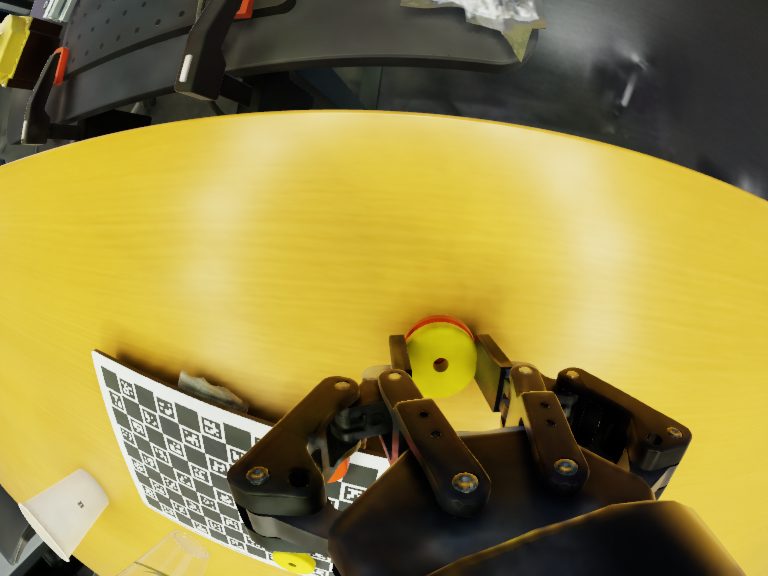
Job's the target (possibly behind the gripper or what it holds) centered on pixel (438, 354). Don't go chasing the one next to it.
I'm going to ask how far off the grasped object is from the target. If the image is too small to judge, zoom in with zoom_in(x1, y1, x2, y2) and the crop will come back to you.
zoom_in(350, 290, 490, 430)
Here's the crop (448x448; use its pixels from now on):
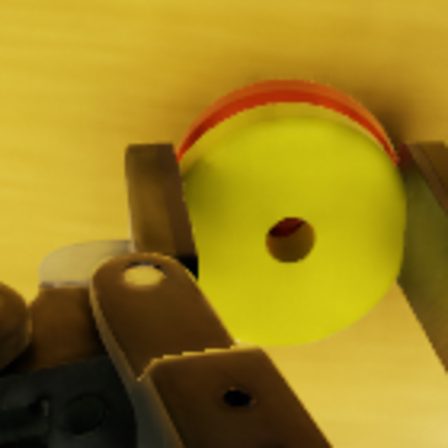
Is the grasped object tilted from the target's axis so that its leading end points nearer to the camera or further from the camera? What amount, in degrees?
0.7° further
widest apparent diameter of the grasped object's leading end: 243 px
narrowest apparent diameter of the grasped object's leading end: 217 px
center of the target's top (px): (284, 207)
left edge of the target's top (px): (165, 207)
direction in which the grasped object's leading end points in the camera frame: [-0.02, -0.22, 0.98]
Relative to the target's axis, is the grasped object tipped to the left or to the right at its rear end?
right
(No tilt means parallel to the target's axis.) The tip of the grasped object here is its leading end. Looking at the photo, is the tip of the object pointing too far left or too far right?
It's pointing too far left.
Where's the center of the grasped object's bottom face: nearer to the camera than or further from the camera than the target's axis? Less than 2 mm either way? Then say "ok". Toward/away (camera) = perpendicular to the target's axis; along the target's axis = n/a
ok
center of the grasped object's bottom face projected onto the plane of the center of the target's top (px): (280, 207)
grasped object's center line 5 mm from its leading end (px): (286, 229)
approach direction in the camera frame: [0.14, -0.23, 0.96]
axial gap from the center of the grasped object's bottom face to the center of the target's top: 3.3 mm
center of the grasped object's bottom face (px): (280, 215)
